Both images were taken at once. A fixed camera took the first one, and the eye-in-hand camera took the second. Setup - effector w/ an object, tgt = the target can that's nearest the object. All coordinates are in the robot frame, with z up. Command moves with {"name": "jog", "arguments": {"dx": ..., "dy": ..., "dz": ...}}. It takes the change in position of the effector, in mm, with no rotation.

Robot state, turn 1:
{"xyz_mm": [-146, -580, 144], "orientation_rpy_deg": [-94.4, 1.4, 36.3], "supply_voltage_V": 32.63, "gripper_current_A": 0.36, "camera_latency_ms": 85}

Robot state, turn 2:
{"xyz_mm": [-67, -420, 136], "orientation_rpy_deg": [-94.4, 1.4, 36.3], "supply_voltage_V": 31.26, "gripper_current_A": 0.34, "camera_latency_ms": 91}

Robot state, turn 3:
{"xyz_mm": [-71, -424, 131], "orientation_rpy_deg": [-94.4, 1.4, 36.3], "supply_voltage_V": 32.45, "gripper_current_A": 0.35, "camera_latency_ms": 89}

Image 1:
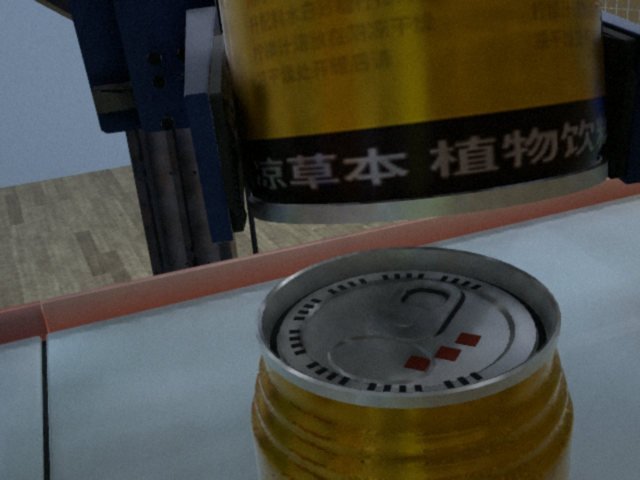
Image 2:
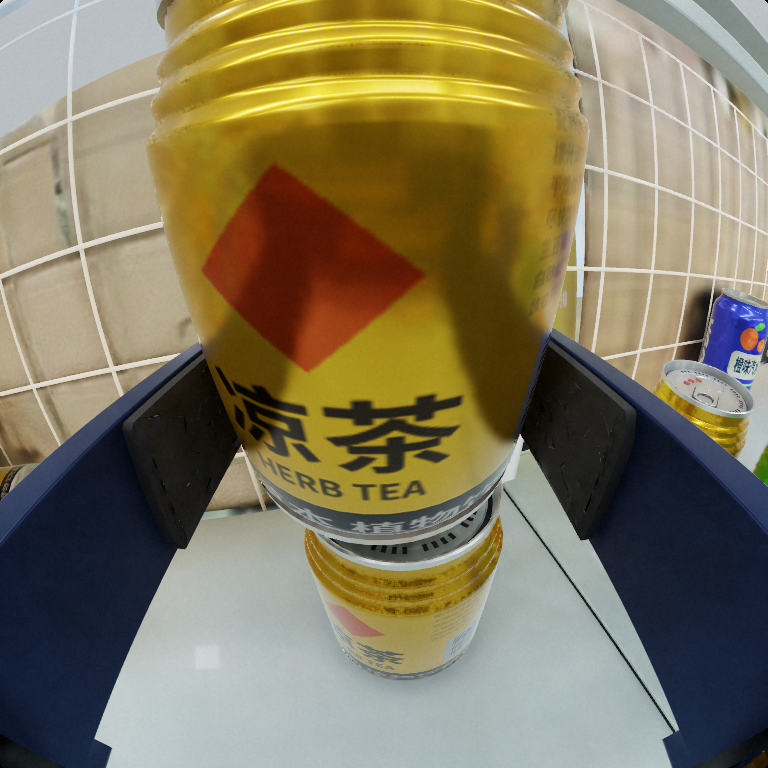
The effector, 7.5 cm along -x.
{"name": "jog", "arguments": {"dx": -75, "dy": 0, "dz": 0}}
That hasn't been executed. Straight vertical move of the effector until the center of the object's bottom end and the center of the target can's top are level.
{"name": "jog", "arguments": {"dx": 0, "dy": 0, "dz": -22}}
